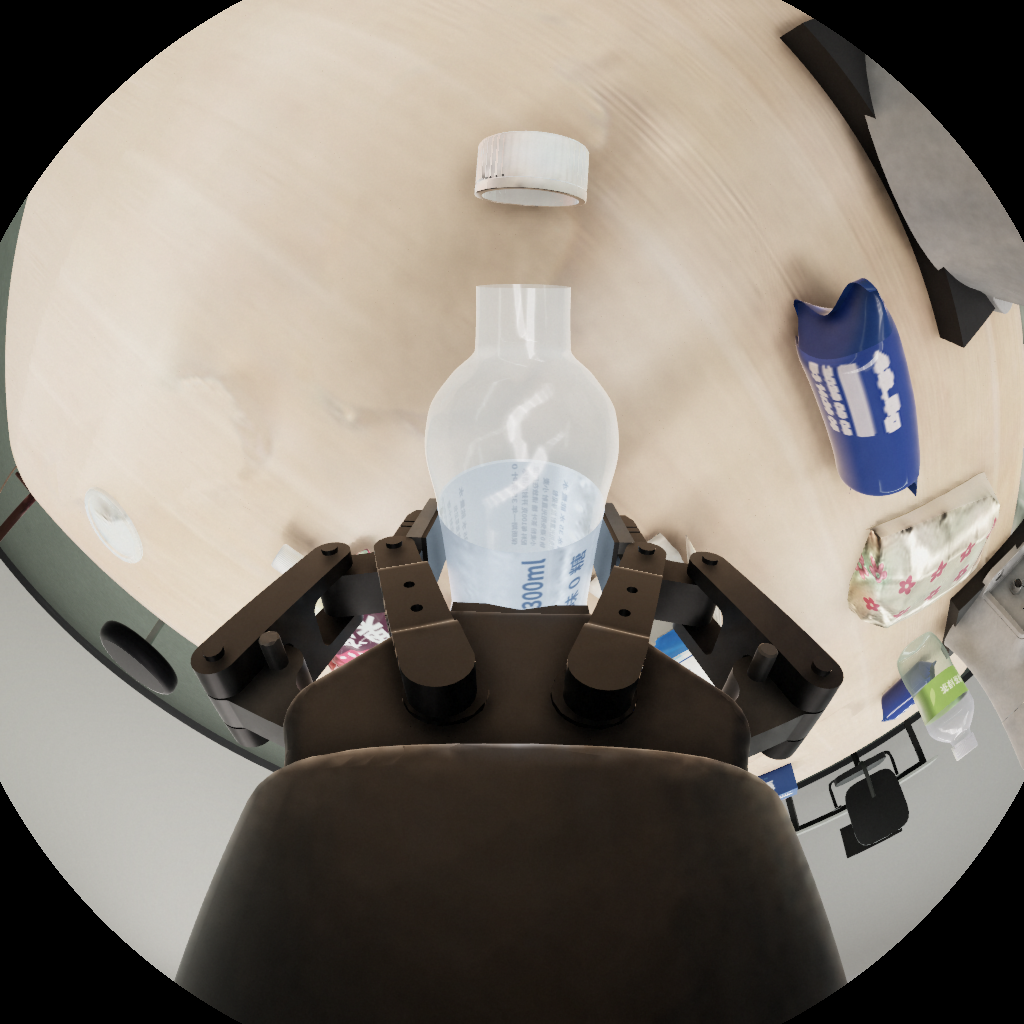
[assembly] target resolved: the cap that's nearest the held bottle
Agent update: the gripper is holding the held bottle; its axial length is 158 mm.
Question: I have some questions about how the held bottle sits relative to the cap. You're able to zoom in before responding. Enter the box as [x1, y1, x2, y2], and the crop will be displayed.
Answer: [180, 30, 760, 610]
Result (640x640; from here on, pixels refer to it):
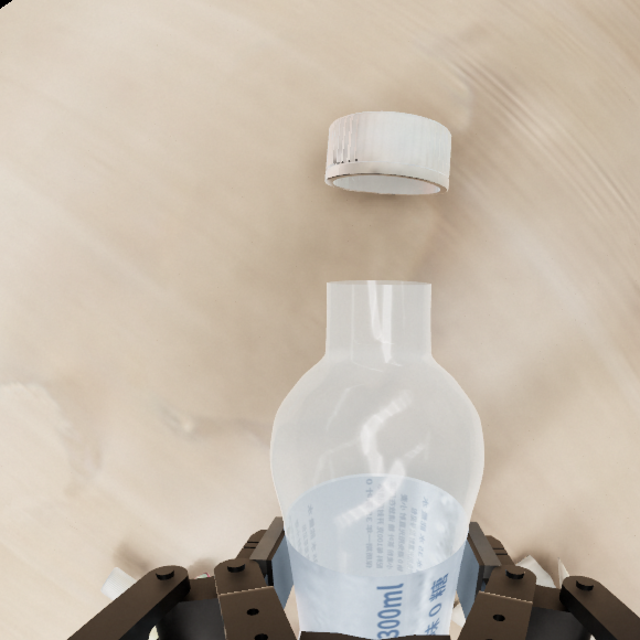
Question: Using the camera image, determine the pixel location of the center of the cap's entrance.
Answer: (386, 185)
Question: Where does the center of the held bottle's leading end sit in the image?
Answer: (378, 282)
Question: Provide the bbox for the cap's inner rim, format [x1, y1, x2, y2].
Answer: [333, 174, 440, 194]
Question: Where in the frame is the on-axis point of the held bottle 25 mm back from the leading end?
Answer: (378, 376)
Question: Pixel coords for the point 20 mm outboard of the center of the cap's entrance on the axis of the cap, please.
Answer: (381, 256)
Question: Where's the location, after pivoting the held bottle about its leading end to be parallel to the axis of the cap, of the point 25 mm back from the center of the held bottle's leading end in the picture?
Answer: (372, 376)
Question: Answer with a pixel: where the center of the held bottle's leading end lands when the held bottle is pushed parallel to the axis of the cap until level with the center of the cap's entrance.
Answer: (386, 179)
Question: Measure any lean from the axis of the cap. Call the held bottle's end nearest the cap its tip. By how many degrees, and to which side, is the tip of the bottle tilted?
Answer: 3° to the left
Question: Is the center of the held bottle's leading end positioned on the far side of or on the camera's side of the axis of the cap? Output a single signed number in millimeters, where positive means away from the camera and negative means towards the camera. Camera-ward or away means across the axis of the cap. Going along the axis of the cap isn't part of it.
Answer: -8.9
